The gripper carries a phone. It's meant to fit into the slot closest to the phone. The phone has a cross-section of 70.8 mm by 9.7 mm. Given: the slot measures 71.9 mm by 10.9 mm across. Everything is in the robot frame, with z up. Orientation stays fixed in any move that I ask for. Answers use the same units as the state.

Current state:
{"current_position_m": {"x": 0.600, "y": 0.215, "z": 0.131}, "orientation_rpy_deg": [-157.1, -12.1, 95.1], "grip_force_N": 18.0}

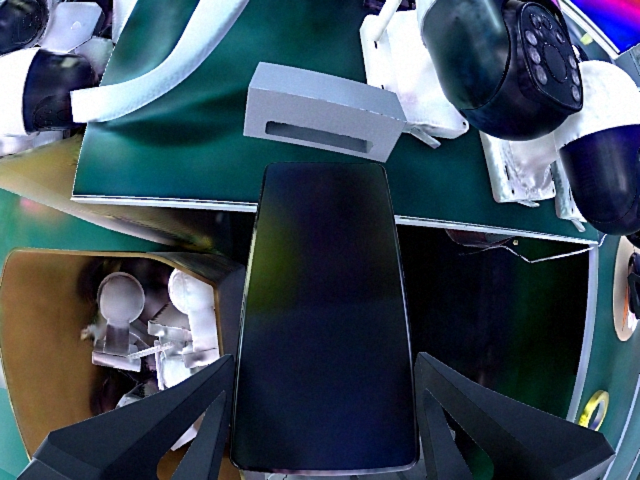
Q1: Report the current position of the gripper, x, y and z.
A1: {"x": 0.600, "y": 0.215, "z": 0.131}

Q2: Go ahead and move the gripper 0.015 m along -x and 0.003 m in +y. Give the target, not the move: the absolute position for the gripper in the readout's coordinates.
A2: {"x": 0.585, "y": 0.218, "z": 0.131}
